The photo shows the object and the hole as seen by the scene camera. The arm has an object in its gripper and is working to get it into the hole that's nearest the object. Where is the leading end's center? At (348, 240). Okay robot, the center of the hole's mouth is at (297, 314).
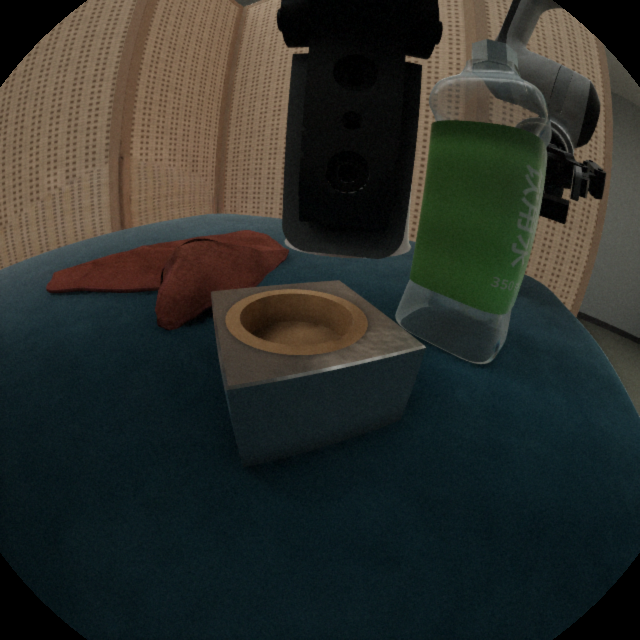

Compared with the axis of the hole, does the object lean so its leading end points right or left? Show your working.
Leading end at (348, 240)
10 mm back along its center line: (349, 202)
If it were straight, that would be at (352, 202)
The difference has a component of 2.8 px left
At about 3.97 px/mm, that's 2.8 / 3.97 = 0.7 mm
Its upper end leans asin(0.7 / 10) = 4° that way, so its leading end points right
=> Right
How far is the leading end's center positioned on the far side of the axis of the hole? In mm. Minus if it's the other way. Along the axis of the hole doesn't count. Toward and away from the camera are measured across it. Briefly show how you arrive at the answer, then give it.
Leading end at (348, 240), hole at (297, 314)
Gap along the axis ≈ 23.6 mm
Pushed straight in, it lands at (338, 320)
Its miss has a component of 2.1 px toward the camera
Scale that way ≈ 1.54 px/mm
Offset = 2.1 / 1.54 = 1.4 mm
=> -1.4
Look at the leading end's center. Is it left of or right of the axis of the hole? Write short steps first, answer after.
Leading end at (348, 240), hole at (297, 314)
Gap along the axis ≈ 23.6 mm
Pushed straight in, it lands at (338, 320)
Its miss has a component of 42.2 px right
Scale that way ≈ 3.41 px/mm
Offset = 42.2 / 3.41 = 12.4 mm
=> Right
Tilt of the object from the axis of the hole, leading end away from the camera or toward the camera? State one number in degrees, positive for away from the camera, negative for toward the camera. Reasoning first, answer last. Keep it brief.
If it were straight, the object would be seen about 80° from end-on
It's seen about 77° from end-on
Its upper end leans 80 - 77 = 3° toward the camera, so its leading end points away from the camera
=> 3
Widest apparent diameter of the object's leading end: 126 px
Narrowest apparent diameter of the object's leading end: 29 px
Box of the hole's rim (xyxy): [239, 293, 353, 345]
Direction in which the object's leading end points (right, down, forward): [0.00, 0.86, 0.50]
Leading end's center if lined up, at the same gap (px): (301, 235)
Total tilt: 5 deg
